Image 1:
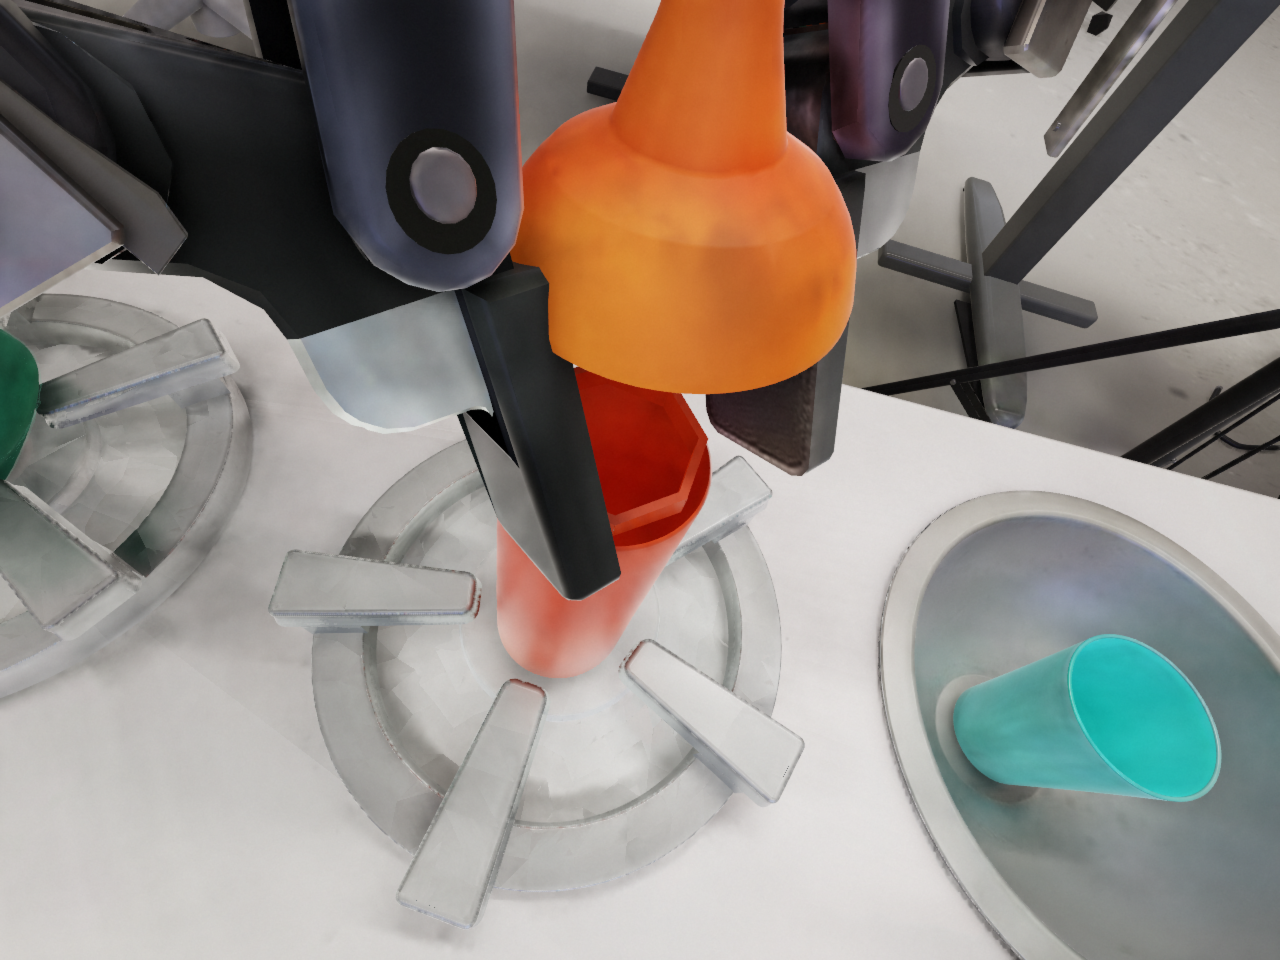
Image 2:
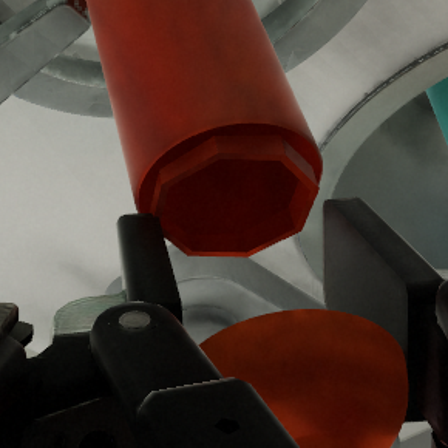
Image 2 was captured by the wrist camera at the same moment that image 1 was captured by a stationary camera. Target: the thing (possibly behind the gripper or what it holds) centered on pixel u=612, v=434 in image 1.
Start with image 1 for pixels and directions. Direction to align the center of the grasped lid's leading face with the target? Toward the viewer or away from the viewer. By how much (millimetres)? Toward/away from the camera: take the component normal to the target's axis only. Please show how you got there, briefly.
Image 1: leading end at (674, 270), target at (612, 434)
Image 2: leading end at (285, 383), target at (234, 208)
Let g be the gap along the axis, d the offset away from image 1's camera, and s the offset to the right in image 1
s ≈ 3.0 mm
In image 1 it looks 17.4 mm out along the axis: 0.56 g + 0.83 d - 0.03 s = 17.4
In image 2 it looks 26.9 mm out along the axis: 0.78 g - 0.35 d + 0.52 s = 26.9
Solving: g = 32.2 mm, d = -0.6 mm
Final answer: 0.6 mm away

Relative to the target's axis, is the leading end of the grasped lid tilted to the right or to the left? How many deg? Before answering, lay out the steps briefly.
Leading end at (674, 270)
20 mm back along its center line: (710, 25)
If it were straight, that would be at (732, 39)
The difference has a component of 24.6 px to the left
At about 14.17 px/mm, that's 24.6 / 14.17 = 1.7 mm
Its back end leans asin(1.7 / 20) = 5° that way, so its leading end points to the right
Final answer: 5° right

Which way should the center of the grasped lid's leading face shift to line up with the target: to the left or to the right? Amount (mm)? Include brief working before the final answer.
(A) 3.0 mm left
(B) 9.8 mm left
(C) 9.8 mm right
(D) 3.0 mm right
Leading end at (674, 270), target at (612, 434)
Gap along the axis ≈ 32.1 mm
Pushed straight on, it lands at (631, 442)
Its miss has a component of 20.1 px to the right
Scale that way ≈ 6.66 px/mm
Offset = 20.1 / 6.66 = 3.0 mm
Final answer: A

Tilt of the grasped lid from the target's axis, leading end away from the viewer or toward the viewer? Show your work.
Leading end at (674, 270)
20 mm back along its center line: (710, 25)
If it were straight, that would be at (732, 39)
The difference has a component of 9.6 px away from the viewer
At about 6.41 px/mm, that's 9.6 / 6.41 = 1.5 mm
Its back end leans asin(1.5 / 20) = 4° that way, so its leading end points toward the viewer
Final answer: Toward

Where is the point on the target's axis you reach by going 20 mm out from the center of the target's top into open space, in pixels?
(630, 341)

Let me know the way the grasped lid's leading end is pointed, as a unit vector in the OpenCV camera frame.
[-0.08, 0.56, 0.82]

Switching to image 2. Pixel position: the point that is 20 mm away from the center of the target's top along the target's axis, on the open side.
(258, 305)

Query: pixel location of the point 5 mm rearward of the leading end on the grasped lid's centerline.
(293, 413)

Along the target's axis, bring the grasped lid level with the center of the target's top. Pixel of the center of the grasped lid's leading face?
(242, 217)
